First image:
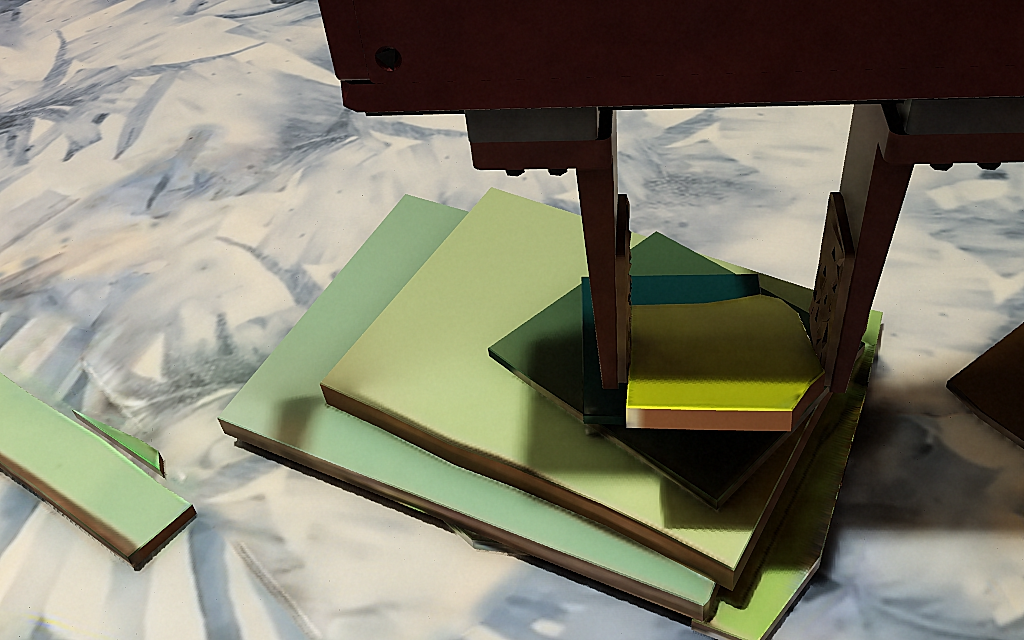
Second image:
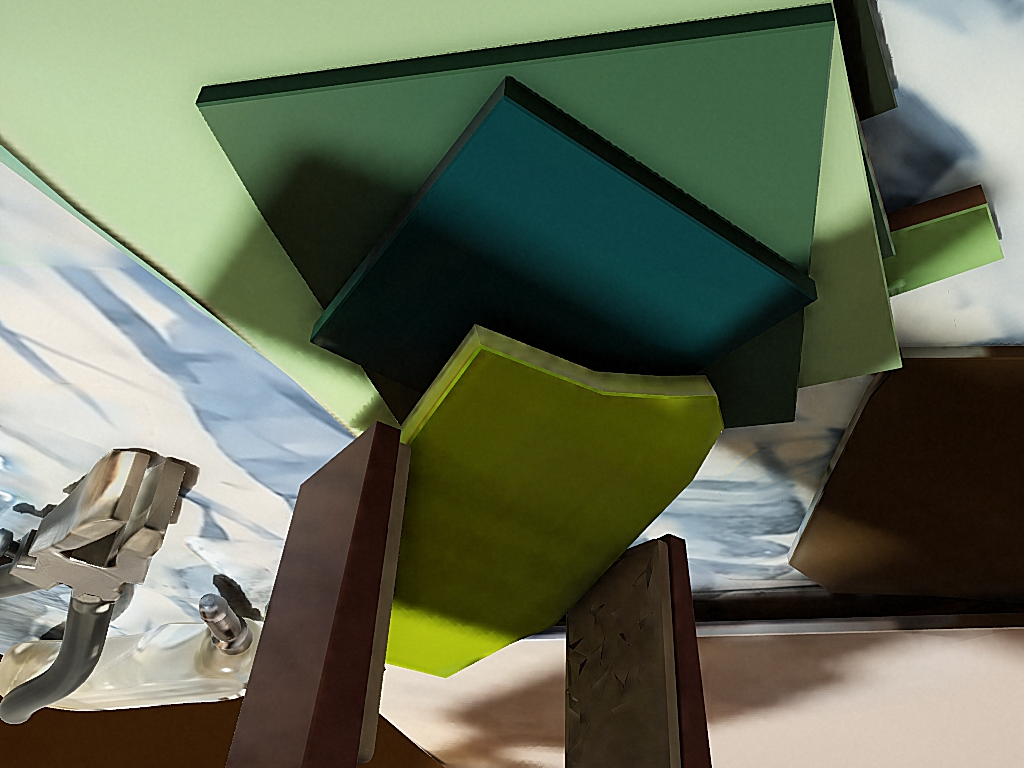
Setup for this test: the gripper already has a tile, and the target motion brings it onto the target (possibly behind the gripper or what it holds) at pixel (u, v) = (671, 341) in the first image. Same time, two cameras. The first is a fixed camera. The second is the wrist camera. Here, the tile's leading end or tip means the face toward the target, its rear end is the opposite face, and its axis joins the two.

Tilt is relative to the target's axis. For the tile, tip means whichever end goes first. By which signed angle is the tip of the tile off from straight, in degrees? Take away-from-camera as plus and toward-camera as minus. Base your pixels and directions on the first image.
-22.3°
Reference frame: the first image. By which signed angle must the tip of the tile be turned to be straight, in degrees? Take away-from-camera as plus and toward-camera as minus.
+22.3°
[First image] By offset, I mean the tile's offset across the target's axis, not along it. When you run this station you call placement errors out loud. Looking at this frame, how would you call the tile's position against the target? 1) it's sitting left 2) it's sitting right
2
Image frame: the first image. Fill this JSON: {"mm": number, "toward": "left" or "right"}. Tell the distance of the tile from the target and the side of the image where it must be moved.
{"mm": 12.3, "toward": "left"}
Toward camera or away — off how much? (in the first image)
22.8 mm toward the camera.
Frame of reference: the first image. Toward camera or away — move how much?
22.8 mm away from the camera.
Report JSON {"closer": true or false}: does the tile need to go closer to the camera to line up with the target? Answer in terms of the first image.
{"closer": false}
